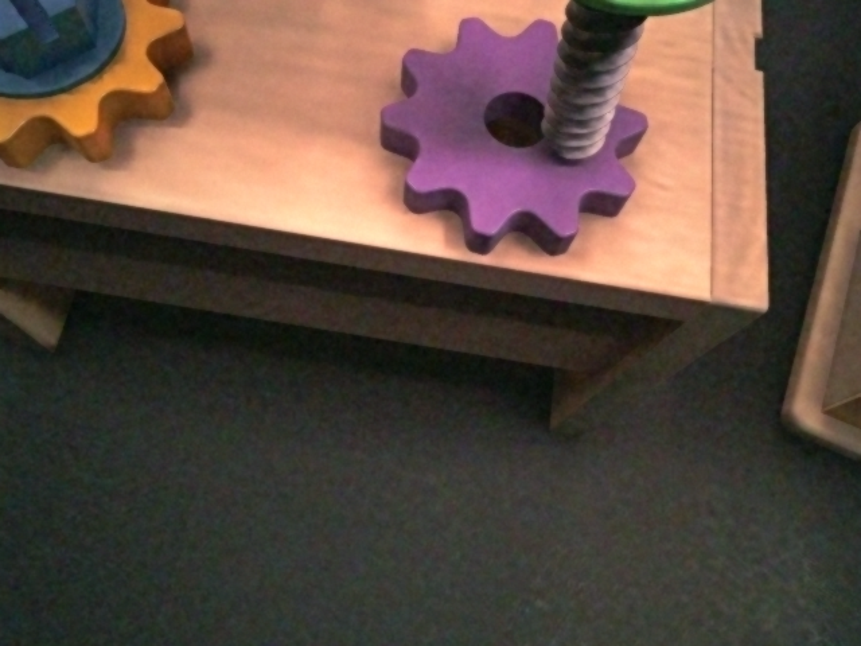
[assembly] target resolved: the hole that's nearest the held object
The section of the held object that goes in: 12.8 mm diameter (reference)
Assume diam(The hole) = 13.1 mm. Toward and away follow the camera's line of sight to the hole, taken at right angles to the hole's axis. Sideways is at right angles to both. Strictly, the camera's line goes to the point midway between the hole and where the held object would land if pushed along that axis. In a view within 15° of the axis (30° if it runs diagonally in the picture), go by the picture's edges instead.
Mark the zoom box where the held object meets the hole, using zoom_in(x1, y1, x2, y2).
zoom_in(370, 0, 690, 320)
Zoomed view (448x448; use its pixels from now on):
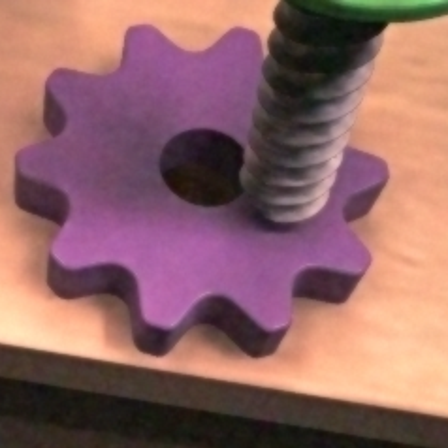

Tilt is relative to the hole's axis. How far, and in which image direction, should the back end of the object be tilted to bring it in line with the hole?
5° to the right

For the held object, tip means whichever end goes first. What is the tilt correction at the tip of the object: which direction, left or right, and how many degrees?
Left, 5°

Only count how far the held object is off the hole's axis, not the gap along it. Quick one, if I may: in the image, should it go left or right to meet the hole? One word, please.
left

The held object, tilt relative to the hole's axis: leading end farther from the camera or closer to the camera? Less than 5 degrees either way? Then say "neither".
neither

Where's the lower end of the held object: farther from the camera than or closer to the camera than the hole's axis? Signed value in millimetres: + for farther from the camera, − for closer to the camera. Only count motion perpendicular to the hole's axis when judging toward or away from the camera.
-1

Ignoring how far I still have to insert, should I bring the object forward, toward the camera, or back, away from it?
I should bring it back.

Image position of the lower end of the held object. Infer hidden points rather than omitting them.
(287, 191)

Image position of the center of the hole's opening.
(205, 166)

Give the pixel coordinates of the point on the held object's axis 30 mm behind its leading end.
(335, 24)

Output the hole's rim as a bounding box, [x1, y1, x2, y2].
[159, 128, 251, 205]

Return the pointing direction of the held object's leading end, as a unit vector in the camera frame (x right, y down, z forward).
[0.00, 0.39, 0.92]

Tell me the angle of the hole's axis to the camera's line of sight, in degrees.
38 degrees

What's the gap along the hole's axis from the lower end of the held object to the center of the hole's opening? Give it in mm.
2 mm

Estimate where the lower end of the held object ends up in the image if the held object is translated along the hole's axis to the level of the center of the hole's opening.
(283, 201)
